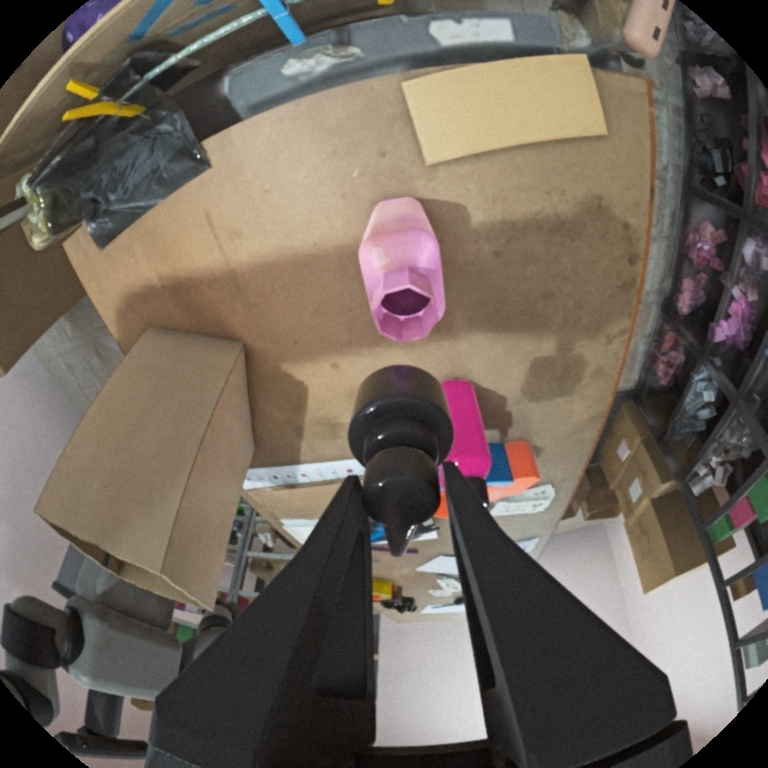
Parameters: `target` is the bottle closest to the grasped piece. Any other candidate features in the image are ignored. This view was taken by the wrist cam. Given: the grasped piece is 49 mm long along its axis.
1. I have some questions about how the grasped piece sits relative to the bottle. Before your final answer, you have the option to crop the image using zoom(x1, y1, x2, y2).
zoom(140, 200, 570, 630)
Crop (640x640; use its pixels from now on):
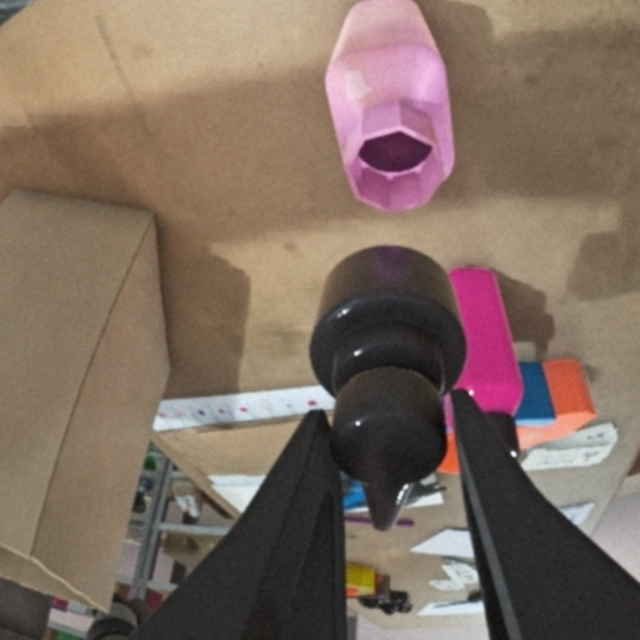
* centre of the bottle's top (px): [395, 171]
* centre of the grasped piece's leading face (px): [387, 307]
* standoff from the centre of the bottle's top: 3.70 cm
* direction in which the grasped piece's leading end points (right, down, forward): [0.04, -0.47, 0.88]
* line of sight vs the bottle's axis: 30°
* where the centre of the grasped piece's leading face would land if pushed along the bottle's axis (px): [386, 221]

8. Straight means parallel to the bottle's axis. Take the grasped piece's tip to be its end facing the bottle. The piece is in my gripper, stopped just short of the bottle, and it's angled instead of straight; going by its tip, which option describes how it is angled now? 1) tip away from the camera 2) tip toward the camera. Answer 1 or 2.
1

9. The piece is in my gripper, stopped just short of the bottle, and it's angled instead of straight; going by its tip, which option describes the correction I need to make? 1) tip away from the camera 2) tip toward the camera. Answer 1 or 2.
2
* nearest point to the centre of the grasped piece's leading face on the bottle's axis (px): [399, 253]

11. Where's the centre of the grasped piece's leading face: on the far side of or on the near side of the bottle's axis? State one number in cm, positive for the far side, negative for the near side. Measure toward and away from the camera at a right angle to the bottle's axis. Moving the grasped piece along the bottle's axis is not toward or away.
1.79

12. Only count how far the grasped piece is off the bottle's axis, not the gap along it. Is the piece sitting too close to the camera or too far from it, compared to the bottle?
Too far
